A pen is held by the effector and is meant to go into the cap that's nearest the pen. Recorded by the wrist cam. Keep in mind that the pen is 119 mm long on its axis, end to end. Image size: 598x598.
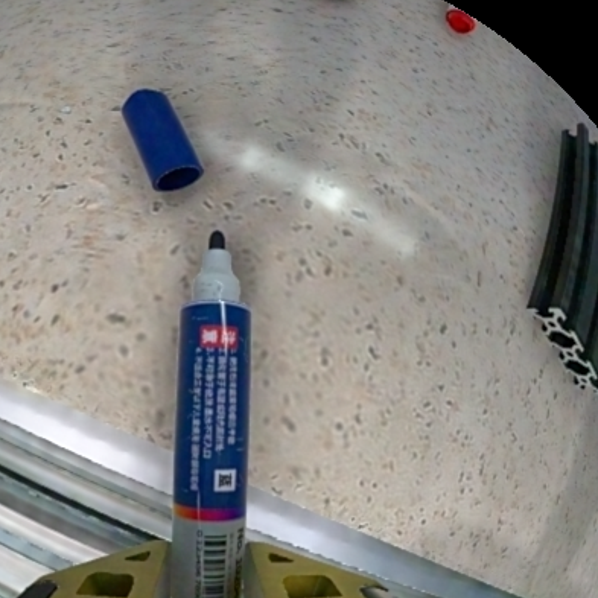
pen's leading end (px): (217, 230)
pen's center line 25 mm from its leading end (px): (215, 314)
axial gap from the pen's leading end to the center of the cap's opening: 19.6 mm
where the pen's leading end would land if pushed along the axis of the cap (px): (192, 174)
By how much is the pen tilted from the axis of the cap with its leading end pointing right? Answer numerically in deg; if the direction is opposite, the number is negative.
19
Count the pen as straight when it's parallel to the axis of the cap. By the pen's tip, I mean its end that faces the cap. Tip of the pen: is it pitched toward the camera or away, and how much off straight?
Away, 14°
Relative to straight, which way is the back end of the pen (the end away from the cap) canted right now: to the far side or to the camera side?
Camera side
